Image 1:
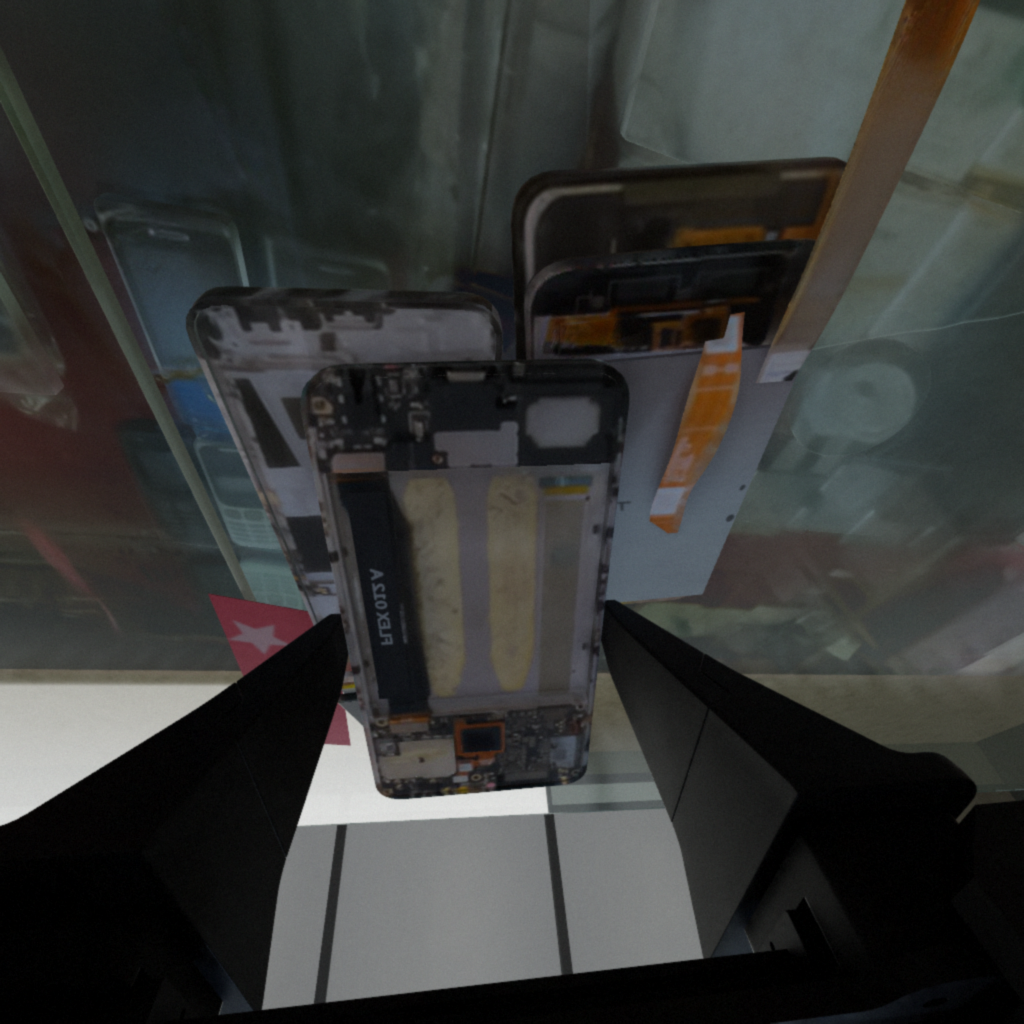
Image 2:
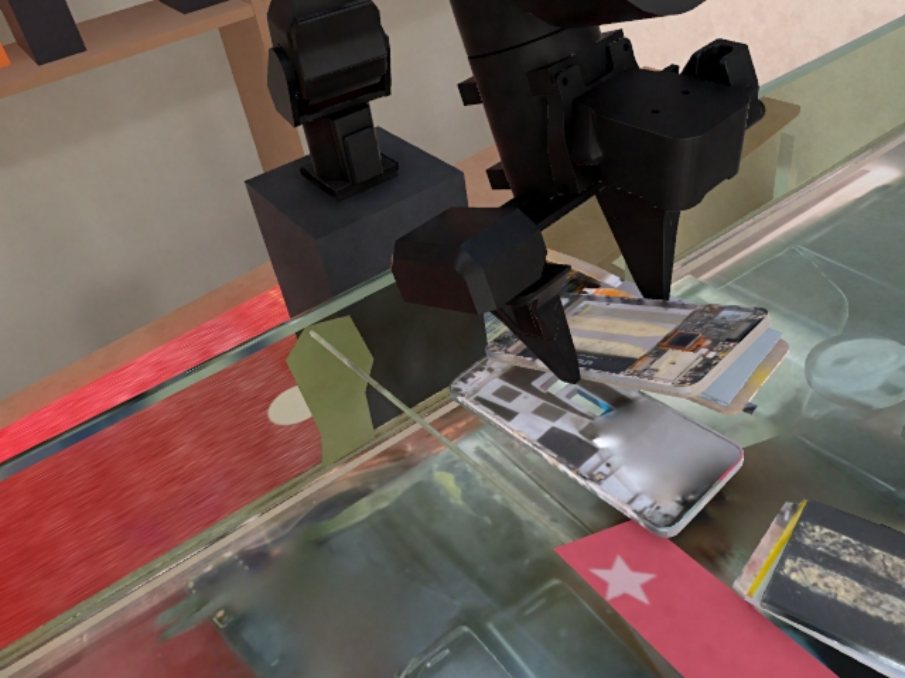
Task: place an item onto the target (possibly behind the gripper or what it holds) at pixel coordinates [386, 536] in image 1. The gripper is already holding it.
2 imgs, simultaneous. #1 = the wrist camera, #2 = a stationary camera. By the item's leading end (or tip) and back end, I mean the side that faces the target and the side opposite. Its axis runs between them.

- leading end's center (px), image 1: [476, 617]
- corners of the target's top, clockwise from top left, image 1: [166, 292], [507, 304], [484, 646], [324, 653]
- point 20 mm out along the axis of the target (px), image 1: [380, 590]
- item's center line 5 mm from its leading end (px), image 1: [477, 630]
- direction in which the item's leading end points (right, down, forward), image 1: [-0.10, -0.48, 0.87]
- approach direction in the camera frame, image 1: [-0.08, -0.74, 0.67]
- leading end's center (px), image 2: [615, 342]
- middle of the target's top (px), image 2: [585, 415]
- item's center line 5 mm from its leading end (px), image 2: [613, 333]
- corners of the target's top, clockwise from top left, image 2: [441, 386], [523, 327], [754, 450], [669, 537]
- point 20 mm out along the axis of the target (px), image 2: [584, 387]
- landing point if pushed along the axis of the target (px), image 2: [615, 386]
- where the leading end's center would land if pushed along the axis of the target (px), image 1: [473, 531]
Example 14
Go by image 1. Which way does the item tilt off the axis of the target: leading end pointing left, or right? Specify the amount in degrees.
2° right
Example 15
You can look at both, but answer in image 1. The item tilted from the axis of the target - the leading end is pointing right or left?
right
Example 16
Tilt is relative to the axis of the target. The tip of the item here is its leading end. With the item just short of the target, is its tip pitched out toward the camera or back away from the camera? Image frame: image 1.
Back away from the camera
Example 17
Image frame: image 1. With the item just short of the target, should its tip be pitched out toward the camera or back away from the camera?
Out toward the camera
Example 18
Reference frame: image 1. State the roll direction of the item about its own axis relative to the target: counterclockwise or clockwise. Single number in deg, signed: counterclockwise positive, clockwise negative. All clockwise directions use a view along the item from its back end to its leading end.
+2
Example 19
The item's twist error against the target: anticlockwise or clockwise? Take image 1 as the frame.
The twist error is anticlockwise.
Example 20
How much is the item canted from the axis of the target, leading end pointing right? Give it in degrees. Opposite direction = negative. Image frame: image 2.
+15
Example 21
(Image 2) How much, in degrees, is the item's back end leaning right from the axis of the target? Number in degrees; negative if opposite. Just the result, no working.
-15
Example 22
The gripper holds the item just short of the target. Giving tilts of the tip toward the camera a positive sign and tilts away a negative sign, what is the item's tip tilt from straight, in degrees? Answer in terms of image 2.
+12°
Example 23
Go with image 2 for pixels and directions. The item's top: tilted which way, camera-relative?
Away from the camera.
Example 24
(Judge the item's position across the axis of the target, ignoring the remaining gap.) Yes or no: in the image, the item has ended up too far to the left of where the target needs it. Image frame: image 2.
No
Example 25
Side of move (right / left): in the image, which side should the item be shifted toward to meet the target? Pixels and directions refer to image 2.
Left
